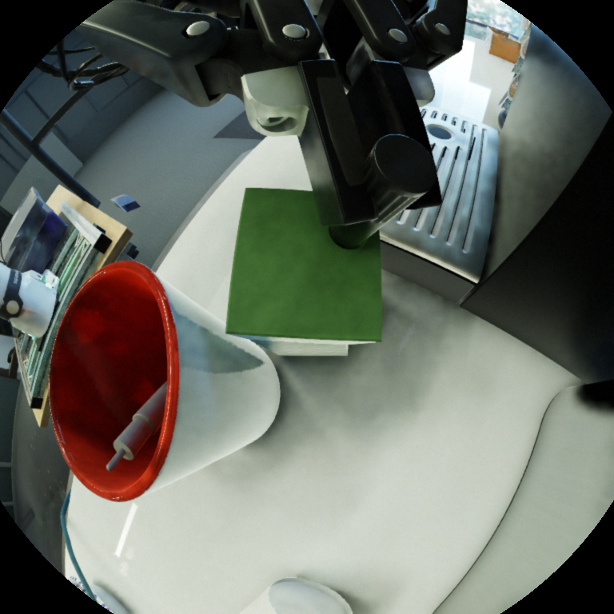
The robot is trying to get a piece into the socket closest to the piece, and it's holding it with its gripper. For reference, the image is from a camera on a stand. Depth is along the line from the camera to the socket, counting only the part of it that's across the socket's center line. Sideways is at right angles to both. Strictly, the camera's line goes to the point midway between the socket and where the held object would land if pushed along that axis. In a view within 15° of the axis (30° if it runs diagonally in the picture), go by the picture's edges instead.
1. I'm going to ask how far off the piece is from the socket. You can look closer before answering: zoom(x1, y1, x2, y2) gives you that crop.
zoom(260, 90, 470, 300)
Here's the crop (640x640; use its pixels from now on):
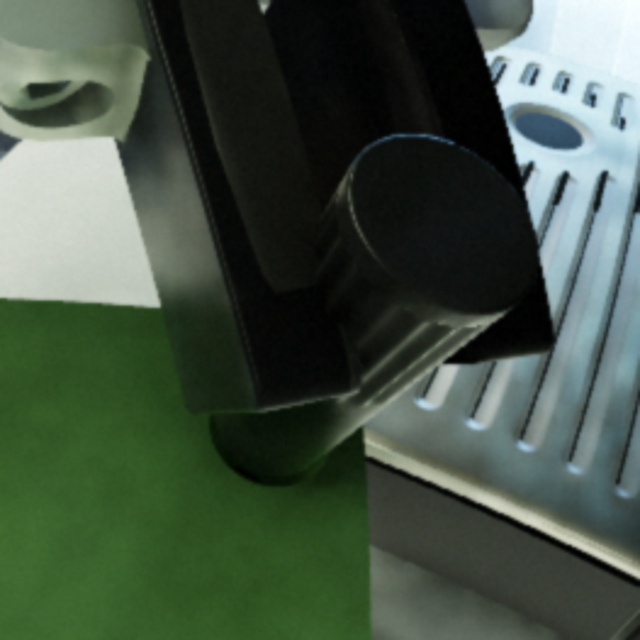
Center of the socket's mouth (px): (270, 429)
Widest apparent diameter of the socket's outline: 126 px
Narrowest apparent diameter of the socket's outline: 106 px
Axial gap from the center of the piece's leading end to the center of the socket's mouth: 1.6 mm
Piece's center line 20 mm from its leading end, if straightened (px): (327, 314)
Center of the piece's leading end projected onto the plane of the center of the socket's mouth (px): (269, 426)

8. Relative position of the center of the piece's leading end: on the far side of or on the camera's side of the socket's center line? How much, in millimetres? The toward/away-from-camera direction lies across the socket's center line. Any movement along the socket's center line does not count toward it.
0.1 mm to the far side
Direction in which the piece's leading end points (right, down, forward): [-0.09, -0.01, 1.00]
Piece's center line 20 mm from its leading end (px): (332, 350)

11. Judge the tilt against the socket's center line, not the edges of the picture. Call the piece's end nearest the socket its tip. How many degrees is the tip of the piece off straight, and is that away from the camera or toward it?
9°, away from the camera

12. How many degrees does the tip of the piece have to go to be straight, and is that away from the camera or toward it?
9°, toward the camera

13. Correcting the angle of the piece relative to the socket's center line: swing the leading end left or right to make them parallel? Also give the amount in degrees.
5° right

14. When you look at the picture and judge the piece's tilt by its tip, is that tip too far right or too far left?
The tip is too far left.
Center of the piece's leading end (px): (272, 420)
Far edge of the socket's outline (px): (294, 383)
